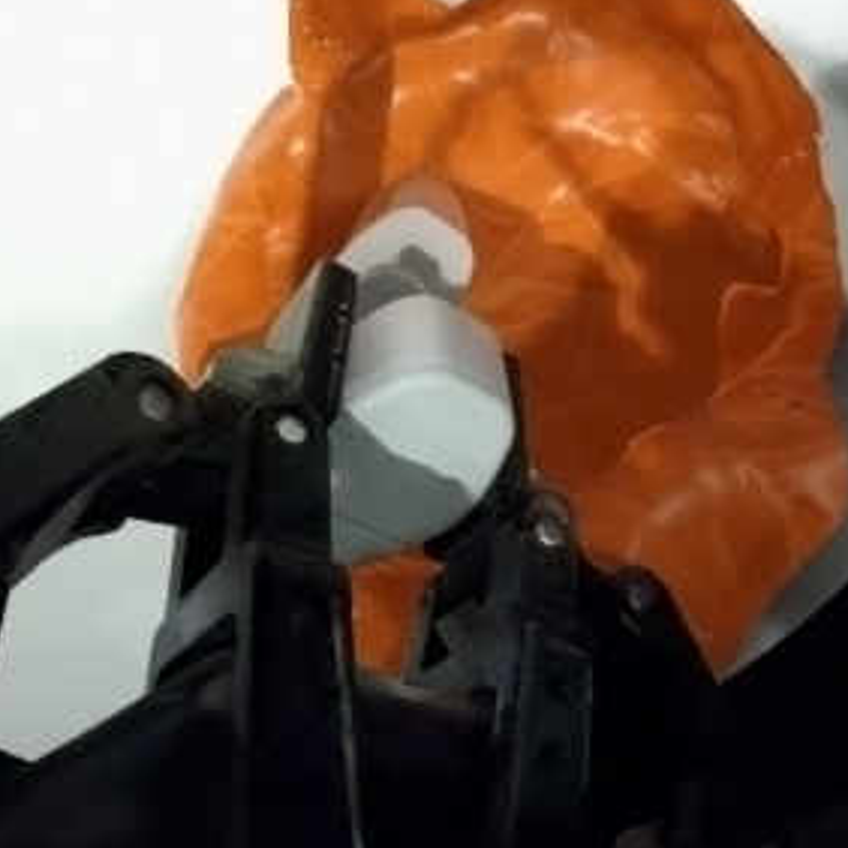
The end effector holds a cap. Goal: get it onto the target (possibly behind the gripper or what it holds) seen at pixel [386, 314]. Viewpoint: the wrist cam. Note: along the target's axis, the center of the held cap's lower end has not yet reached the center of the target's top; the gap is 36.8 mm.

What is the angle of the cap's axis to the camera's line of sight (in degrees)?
40
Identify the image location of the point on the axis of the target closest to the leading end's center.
(376, 370)
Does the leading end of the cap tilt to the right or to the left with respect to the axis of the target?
left
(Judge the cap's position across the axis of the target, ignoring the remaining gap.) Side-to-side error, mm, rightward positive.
3 mm
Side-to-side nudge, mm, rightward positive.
-3 mm
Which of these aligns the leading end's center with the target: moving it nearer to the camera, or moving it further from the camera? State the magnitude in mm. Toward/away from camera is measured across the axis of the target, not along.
5 mm nearer
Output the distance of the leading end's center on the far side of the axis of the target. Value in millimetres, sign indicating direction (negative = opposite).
5
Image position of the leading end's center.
(387, 399)
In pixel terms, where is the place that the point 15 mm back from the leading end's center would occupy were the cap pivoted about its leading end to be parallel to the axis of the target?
(383, 434)
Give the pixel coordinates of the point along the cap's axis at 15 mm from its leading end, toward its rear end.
(386, 458)
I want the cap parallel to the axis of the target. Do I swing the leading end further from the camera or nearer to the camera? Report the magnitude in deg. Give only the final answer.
18° further
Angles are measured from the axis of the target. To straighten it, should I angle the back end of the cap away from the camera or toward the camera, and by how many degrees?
Toward the camera, 18 degrees
